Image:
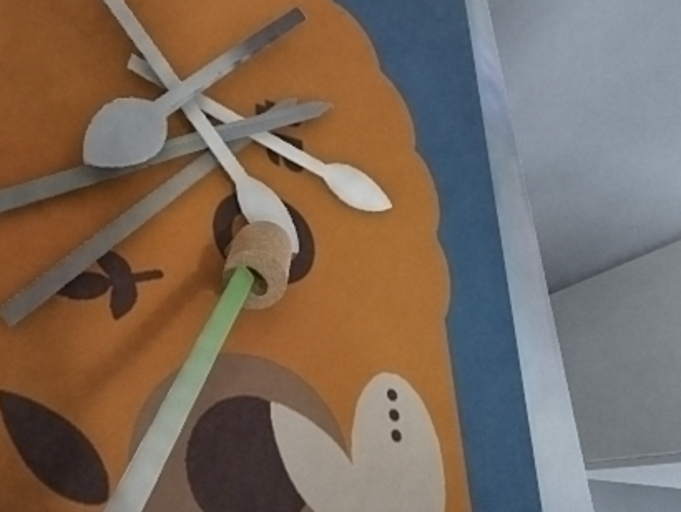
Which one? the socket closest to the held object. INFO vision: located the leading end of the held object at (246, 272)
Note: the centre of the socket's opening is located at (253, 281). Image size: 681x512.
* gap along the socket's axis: 1.4 mm
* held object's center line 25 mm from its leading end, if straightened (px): (237, 303)
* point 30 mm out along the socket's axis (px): (243, 319)
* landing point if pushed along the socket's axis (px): (247, 271)
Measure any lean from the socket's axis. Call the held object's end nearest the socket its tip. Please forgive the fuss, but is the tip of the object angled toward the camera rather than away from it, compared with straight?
Yes
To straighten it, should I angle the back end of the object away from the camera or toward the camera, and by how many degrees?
Toward the camera, 6 degrees
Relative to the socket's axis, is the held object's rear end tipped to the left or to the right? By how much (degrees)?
5° left
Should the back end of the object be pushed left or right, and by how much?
Right, 5°
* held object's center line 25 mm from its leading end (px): (228, 307)
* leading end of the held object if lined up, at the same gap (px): (253, 282)
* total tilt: 8°
